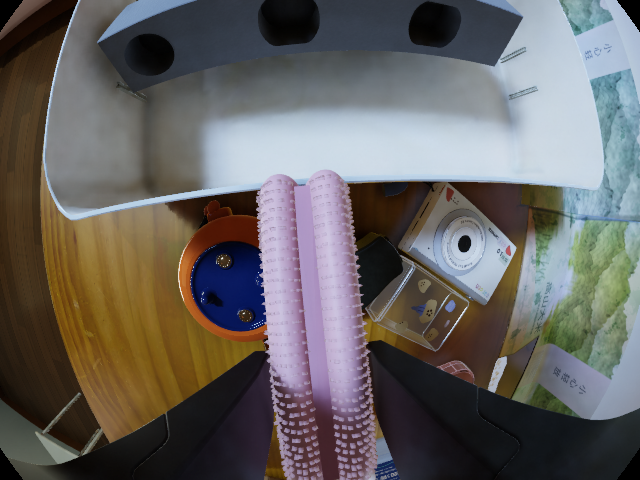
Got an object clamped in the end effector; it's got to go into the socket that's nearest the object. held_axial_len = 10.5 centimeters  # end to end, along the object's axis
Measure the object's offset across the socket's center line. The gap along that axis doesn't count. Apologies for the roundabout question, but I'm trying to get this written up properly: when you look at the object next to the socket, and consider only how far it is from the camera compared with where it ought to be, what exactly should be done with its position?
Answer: Move it closer to the camera
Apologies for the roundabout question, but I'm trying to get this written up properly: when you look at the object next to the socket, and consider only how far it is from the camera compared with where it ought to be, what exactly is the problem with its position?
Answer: It's too far from the camera
